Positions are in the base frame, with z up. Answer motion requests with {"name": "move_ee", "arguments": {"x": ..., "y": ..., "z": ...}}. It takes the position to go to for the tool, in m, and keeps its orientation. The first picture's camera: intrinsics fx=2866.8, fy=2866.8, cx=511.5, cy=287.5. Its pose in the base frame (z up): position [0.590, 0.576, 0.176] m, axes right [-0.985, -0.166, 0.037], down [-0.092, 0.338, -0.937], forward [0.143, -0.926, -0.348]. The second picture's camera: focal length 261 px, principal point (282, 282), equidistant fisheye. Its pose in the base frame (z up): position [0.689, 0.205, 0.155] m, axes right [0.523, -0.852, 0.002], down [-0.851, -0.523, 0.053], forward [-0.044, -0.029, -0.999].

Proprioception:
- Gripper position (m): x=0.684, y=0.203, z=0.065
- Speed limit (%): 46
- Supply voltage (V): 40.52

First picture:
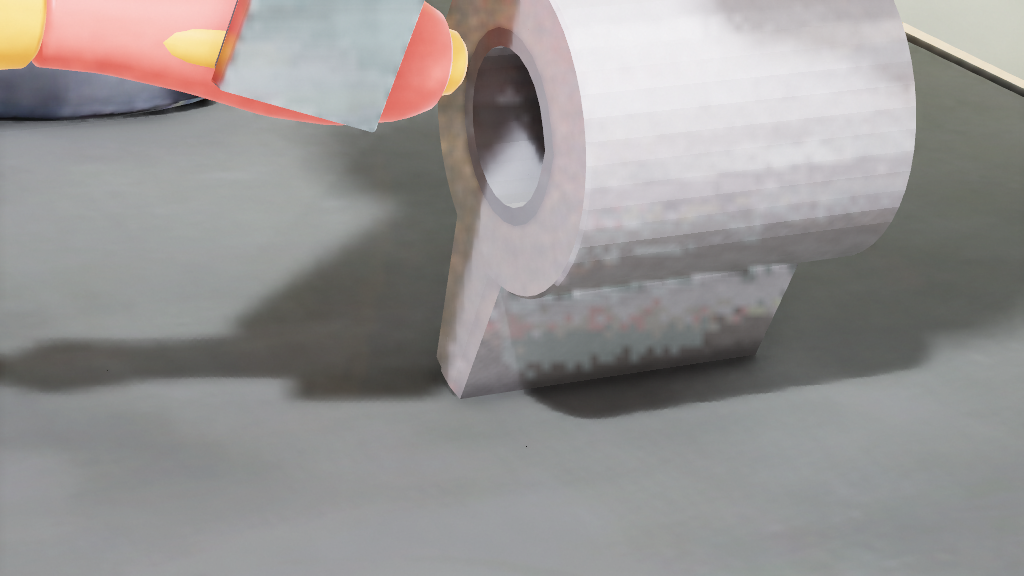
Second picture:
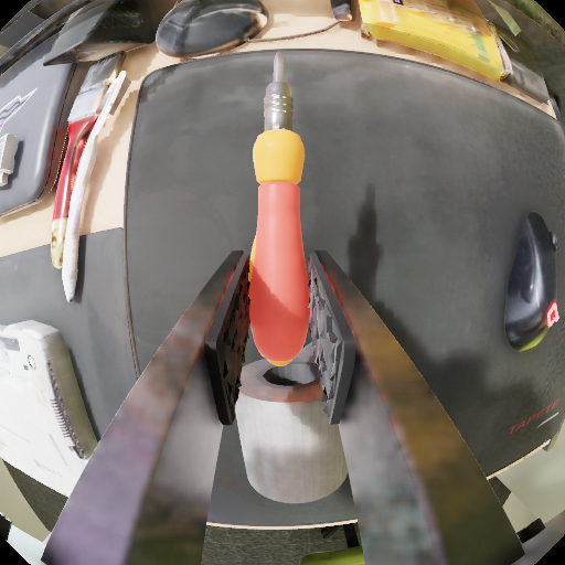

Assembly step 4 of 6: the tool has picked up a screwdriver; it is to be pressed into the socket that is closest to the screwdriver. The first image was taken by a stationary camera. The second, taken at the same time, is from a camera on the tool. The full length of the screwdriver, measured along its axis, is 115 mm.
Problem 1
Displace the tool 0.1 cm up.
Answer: {"name": "move_ee", "arguments": {"x": 0.684, "y": 0.203, "z": 0.066}}
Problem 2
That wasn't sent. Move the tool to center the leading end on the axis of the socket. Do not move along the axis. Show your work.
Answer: Now at x=0.684, y=0.203, z=0.065
Move by x=0.002, y=-0.003, z=-0.012
x: 0.684 + 0.002 = 0.686
y: 0.203 - 0.003 = 0.200
z: 0.065 - 0.012 = 0.053
Final answer: {"name": "move_ee", "arguments": {"x": 0.686, "y": 0.200, "z": 0.053}}
